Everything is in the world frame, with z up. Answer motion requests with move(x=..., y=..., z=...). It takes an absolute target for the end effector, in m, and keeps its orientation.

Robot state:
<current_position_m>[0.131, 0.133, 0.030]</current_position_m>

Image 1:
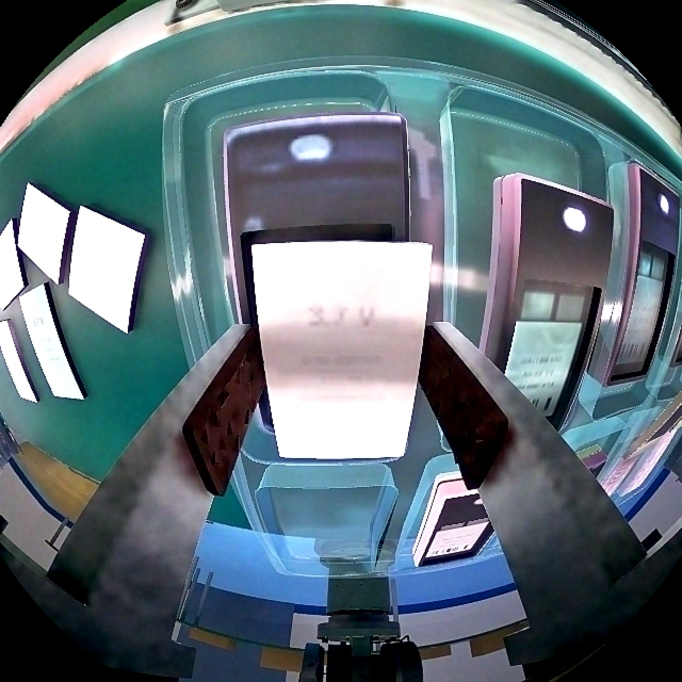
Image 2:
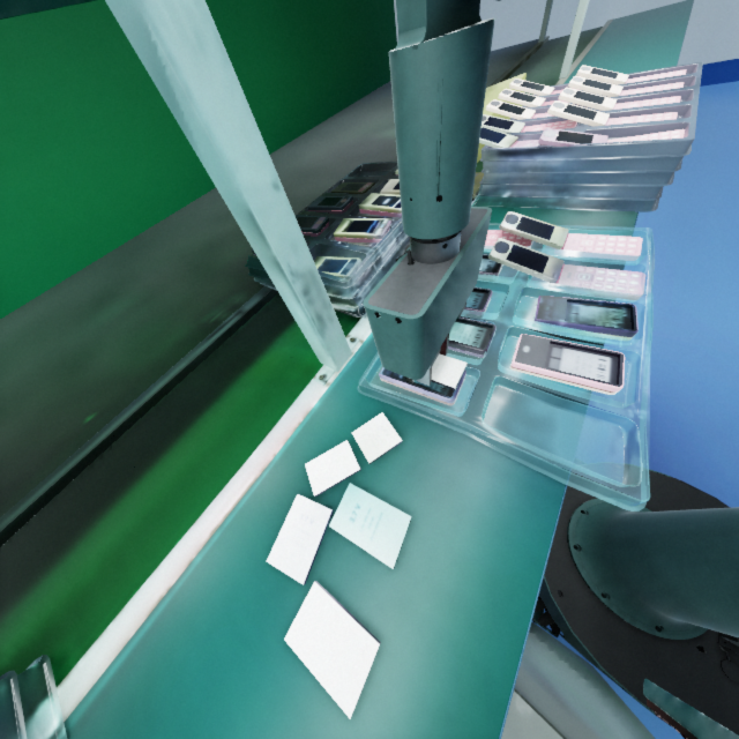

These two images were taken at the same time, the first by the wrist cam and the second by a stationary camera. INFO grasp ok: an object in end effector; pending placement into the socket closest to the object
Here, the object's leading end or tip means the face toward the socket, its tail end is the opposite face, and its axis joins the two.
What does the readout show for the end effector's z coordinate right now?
0.030 m
